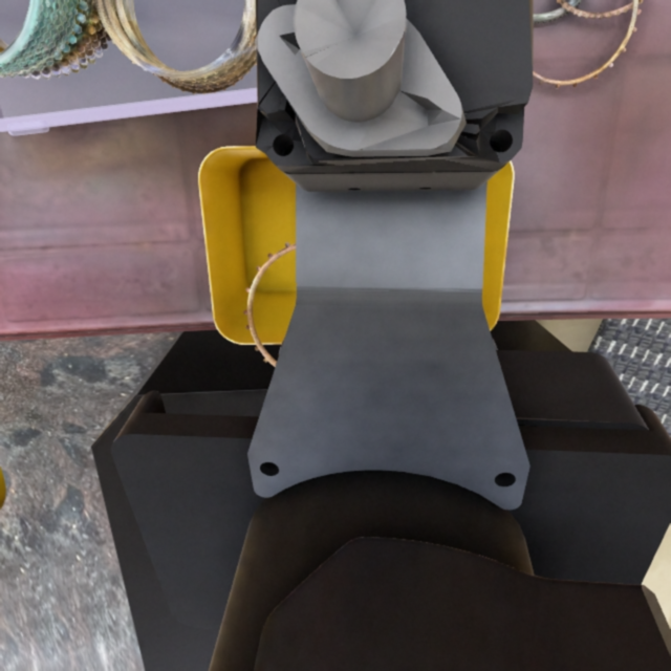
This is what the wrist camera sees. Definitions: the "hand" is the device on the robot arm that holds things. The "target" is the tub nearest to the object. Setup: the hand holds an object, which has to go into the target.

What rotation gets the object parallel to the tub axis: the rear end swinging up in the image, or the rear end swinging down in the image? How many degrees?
Down, 6.7°

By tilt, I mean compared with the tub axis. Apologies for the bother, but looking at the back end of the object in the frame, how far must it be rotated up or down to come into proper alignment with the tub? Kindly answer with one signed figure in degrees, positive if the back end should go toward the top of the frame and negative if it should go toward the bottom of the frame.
-6.7°

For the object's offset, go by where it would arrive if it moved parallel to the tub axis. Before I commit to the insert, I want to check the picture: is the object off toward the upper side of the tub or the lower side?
It's off toward the lower side in the picture.

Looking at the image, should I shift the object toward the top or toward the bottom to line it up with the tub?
Shift it toward the top of the image.

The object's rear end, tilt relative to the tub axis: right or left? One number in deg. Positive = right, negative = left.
-9.1

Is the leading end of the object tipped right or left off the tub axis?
Right
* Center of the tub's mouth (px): (356,250)
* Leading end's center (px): (318,313)
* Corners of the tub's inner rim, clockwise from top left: (199,150), (514,147), (493,337), (217,341)
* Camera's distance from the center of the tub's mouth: 22.1 cm
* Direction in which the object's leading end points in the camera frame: [0.13, -0.24, 0.96]

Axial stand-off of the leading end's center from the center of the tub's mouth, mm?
Hard to tell when looking along the axis: about 25 to 48 mm. A look from the side would settle it.
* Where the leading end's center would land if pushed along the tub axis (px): (319,292)
